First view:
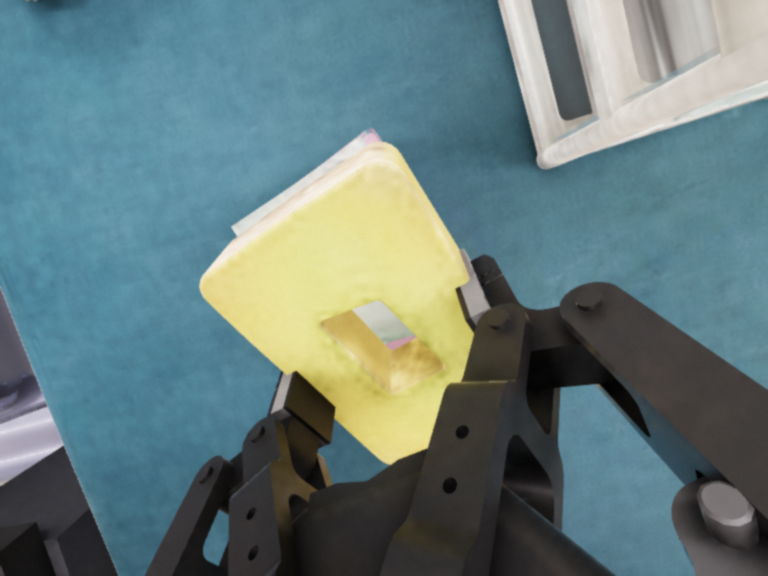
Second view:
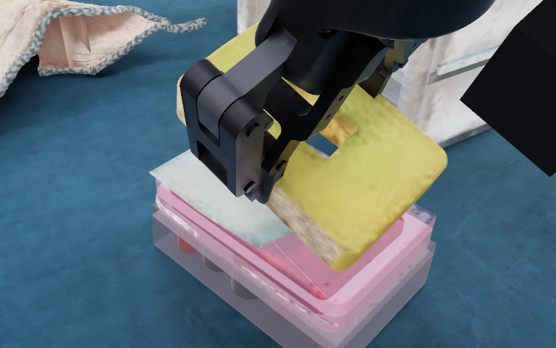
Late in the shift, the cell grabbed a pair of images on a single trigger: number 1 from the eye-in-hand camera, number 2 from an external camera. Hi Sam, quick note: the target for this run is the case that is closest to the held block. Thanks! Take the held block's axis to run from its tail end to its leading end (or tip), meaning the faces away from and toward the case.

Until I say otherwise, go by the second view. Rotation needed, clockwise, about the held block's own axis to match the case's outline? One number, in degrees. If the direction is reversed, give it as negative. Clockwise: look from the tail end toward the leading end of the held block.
-1
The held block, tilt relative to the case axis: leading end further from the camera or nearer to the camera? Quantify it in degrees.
Further, 22°
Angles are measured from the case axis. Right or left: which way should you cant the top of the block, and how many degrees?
Left, 8 degrees
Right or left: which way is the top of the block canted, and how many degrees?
Right, 8 degrees
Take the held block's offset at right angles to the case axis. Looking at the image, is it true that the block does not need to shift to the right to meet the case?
Yes
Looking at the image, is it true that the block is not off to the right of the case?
No
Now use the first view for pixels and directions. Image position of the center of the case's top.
(376, 295)
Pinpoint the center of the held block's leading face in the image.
(388, 311)
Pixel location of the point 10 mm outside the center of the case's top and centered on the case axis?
(375, 298)
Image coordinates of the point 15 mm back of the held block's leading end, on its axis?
(388, 336)
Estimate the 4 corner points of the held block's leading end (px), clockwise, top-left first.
(216, 248), (387, 128), (527, 362), (389, 421)
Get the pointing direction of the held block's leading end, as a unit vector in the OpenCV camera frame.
[0.00, -0.53, 0.85]
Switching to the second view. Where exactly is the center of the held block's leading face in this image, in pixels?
(302, 147)
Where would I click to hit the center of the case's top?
(287, 193)
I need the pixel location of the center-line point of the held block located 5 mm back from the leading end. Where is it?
(304, 142)
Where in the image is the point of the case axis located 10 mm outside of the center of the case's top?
(288, 178)
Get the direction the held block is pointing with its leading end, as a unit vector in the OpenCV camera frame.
[-0.15, 0.45, 0.88]
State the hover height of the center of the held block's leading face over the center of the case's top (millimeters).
29 mm
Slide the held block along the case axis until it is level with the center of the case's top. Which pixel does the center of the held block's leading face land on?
(299, 193)
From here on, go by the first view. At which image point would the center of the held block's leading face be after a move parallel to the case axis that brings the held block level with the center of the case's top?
(388, 298)
